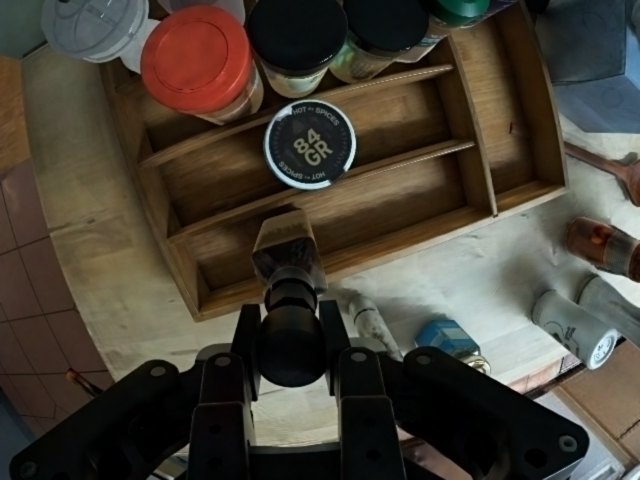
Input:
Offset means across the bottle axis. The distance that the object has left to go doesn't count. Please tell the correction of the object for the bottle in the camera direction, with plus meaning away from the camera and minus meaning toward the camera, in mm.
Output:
-2 mm

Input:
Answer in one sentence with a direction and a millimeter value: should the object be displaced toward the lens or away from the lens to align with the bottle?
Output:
It should be displaced 2 mm toward the lens.
